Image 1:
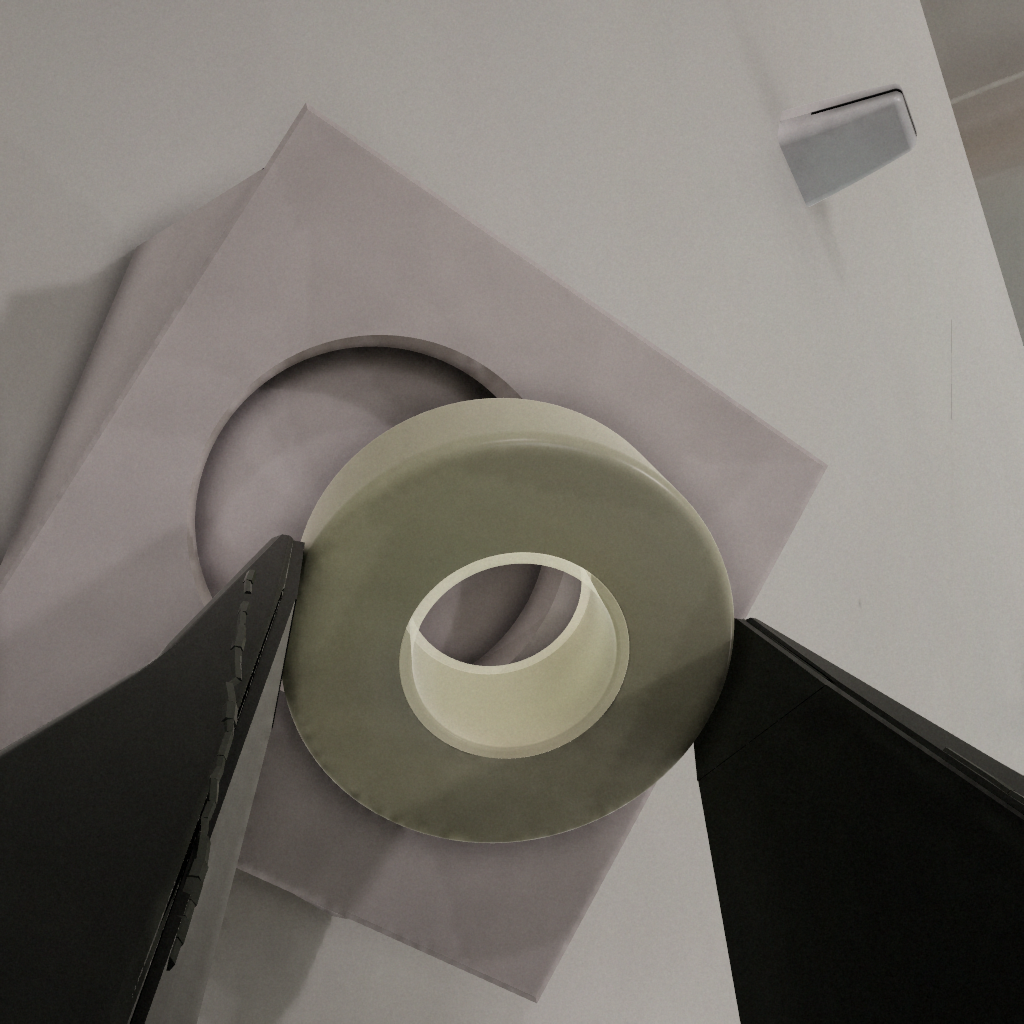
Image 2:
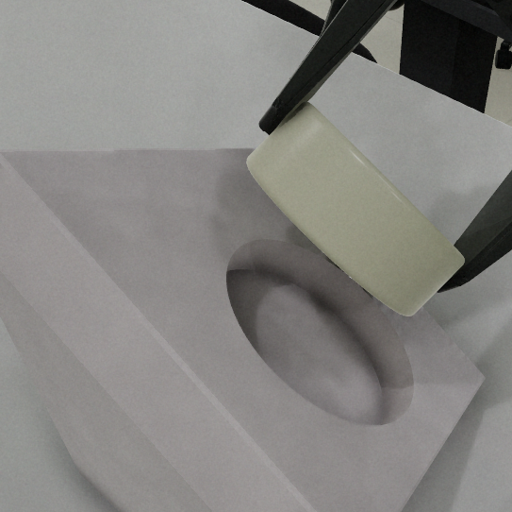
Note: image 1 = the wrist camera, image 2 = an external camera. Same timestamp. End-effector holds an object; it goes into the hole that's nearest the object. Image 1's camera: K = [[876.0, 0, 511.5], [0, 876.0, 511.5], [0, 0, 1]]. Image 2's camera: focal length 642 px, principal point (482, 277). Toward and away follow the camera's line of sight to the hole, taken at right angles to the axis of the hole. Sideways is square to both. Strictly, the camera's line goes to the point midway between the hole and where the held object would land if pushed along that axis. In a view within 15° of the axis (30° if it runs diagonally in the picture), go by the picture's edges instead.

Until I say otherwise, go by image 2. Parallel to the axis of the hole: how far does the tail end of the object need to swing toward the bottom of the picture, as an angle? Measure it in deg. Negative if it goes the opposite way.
0.7
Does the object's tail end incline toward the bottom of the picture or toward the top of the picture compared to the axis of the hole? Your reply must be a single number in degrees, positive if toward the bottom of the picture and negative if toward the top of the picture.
-0.7
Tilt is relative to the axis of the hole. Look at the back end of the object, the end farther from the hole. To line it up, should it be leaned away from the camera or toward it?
Toward it
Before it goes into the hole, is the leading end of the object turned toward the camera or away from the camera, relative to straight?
toward
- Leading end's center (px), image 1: (495, 587)
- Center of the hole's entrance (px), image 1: (388, 527)
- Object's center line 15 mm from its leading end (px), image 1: (512, 646)
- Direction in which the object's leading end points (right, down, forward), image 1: [-0.14, -0.34, 0.93]
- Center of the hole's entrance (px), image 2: (329, 326)
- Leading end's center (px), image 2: (330, 241)
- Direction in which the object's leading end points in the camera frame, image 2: [-0.71, 0.71, -0.01]
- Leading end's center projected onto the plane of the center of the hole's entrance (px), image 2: (289, 282)
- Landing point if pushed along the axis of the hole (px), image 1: (471, 574)
